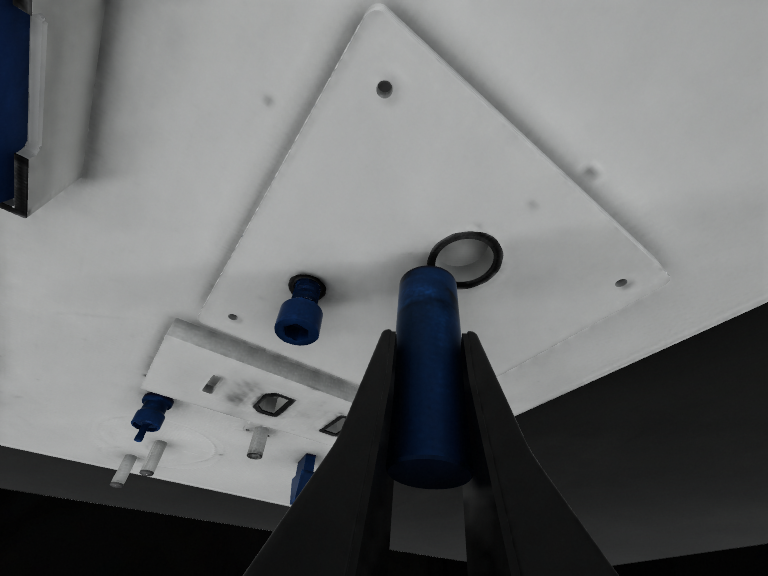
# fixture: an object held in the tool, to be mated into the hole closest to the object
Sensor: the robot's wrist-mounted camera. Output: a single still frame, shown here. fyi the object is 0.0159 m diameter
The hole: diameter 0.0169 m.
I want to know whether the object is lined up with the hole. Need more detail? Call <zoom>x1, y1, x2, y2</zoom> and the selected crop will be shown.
<zoom>270, 186, 660, 576</zoom>
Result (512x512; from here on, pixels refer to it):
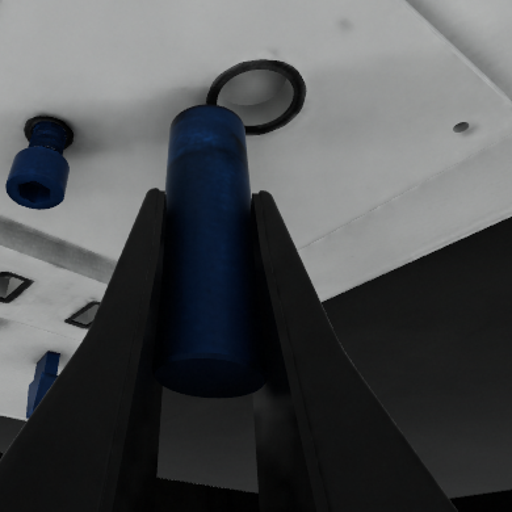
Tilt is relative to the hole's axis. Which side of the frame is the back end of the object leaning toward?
Left
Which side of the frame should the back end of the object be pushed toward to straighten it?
Right
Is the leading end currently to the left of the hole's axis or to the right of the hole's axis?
Left
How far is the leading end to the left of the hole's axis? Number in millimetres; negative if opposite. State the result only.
+11
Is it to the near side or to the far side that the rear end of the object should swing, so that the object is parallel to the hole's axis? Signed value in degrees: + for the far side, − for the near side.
+1
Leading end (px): (206, 131)
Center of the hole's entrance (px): (255, 100)
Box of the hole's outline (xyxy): [217, 69, 294, 127]
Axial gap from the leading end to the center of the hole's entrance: 9 mm
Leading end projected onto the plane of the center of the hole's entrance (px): (204, 104)
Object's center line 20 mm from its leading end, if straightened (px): (213, 207)
